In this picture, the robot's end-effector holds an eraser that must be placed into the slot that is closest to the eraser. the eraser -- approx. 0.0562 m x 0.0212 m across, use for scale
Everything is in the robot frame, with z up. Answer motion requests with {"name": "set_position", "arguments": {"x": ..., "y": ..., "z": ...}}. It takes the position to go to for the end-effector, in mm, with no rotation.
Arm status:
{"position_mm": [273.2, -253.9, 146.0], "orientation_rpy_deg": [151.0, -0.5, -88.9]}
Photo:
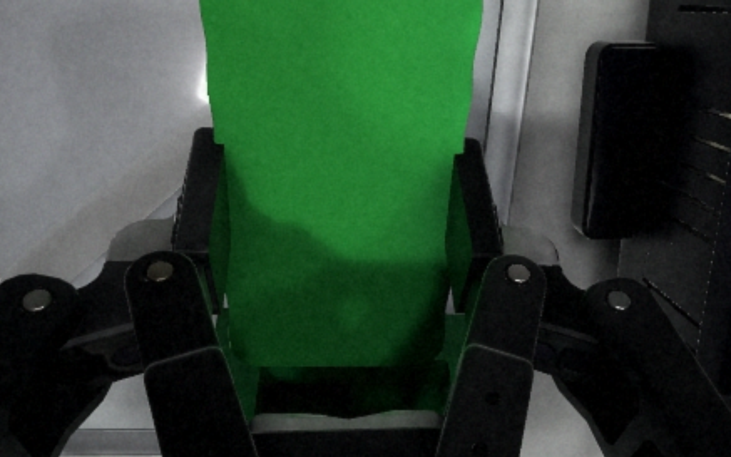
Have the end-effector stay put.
{"name": "set_position", "arguments": {"x": 273.2, "y": -253.9, "z": 146.0}}
